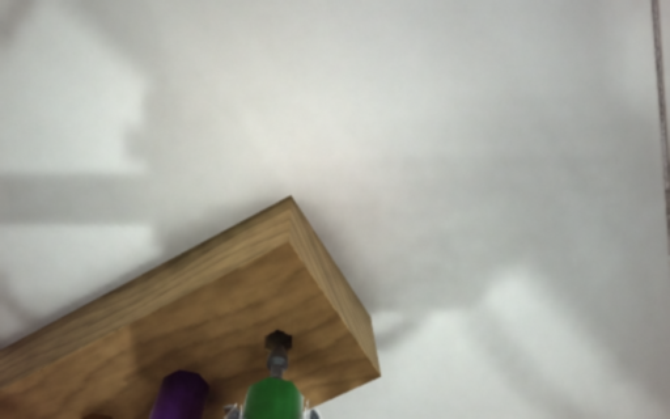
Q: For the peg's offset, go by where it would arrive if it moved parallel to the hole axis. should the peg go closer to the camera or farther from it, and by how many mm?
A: farther from the camera, 2.3 mm

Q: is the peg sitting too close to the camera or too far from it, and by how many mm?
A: too close to the camera, 2.3 mm

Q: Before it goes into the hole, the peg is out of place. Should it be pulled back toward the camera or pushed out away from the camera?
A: Pushed out
